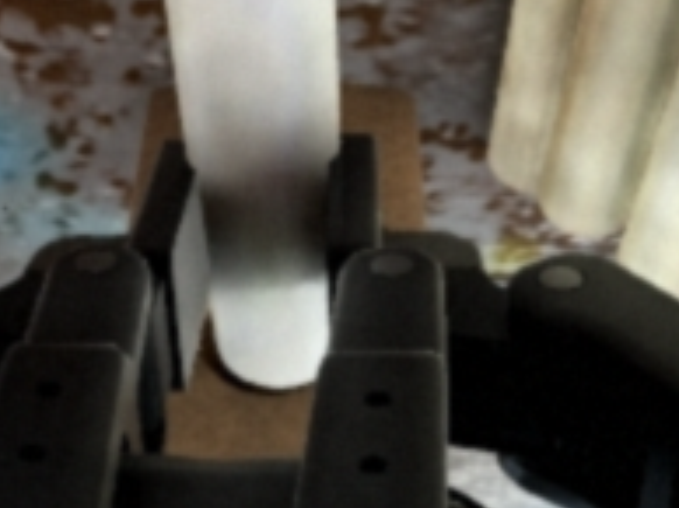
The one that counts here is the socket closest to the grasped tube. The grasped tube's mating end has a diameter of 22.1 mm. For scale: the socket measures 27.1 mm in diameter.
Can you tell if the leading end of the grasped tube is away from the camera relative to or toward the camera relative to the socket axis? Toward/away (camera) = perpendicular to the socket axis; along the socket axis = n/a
toward
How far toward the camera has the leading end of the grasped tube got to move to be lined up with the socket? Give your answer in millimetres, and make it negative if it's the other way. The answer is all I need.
-5.4
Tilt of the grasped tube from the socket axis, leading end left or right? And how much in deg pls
0°
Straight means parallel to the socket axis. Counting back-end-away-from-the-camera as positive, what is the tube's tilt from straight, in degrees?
21 degrees
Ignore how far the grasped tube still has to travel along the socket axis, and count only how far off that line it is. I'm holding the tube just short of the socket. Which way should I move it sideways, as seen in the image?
Left.
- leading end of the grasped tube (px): (281, 338)
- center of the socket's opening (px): (269, 323)
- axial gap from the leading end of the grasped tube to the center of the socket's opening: 7.8 mm
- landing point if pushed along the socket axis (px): (282, 350)
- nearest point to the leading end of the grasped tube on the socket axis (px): (268, 310)
